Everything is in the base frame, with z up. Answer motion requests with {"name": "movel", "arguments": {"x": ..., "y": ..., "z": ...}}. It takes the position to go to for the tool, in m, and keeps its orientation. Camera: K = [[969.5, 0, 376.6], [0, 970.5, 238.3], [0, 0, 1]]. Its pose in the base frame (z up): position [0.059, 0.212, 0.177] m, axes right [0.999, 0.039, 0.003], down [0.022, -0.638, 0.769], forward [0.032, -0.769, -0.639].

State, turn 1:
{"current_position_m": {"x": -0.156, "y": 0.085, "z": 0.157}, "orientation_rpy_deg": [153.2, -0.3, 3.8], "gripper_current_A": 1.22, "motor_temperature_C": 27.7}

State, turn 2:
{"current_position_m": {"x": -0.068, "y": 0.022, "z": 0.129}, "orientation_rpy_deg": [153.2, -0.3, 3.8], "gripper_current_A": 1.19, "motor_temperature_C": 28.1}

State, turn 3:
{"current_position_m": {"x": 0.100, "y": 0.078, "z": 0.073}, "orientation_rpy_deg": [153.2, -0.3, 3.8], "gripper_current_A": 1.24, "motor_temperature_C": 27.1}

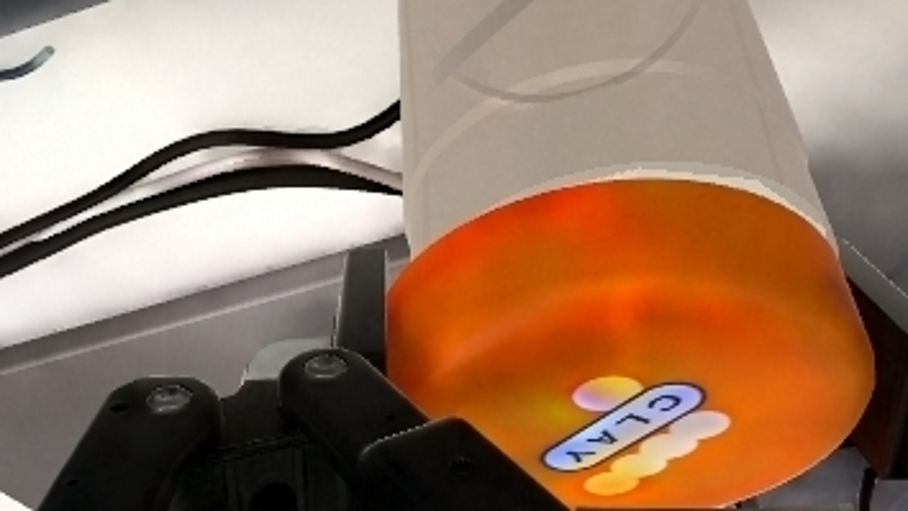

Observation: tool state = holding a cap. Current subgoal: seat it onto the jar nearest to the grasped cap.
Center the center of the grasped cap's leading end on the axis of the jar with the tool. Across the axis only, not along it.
{"name": "movel", "arguments": {"x": 0.103, "y": 0.079, "z": 0.073}}

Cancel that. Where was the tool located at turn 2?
{"x": -0.068, "y": 0.022, "z": 0.129}
